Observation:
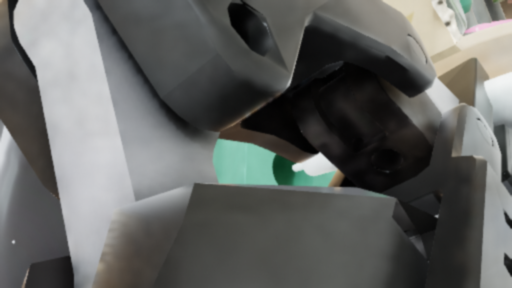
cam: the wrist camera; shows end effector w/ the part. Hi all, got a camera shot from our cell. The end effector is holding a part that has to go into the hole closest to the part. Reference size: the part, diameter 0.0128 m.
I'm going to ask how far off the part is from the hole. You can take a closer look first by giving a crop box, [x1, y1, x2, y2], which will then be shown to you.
[200, 110, 330, 240]
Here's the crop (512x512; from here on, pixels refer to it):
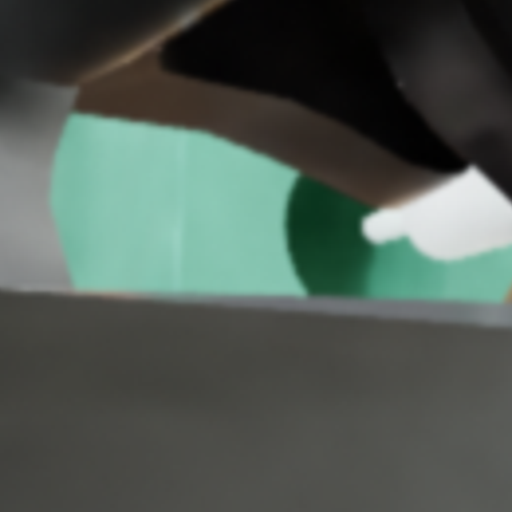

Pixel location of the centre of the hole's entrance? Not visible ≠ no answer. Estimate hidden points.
(368, 240)

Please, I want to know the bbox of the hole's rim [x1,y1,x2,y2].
[284, 145, 448, 337]

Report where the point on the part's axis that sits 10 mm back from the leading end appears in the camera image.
(440, 208)

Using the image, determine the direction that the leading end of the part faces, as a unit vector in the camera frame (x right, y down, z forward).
[-0.51, 0.21, 0.83]

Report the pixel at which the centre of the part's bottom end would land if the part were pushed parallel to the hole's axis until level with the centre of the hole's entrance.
(332, 247)

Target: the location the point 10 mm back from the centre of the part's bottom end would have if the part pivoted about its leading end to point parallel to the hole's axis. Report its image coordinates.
(441, 199)

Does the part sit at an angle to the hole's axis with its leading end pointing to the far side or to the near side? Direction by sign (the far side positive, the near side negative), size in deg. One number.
2.6

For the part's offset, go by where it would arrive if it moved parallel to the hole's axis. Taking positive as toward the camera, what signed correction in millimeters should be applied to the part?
-3.9 mm

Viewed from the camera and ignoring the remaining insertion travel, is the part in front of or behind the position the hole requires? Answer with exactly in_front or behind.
in_front

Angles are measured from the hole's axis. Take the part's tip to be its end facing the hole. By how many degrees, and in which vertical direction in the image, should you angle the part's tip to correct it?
3.9° down

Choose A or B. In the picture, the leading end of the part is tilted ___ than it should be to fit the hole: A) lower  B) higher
B
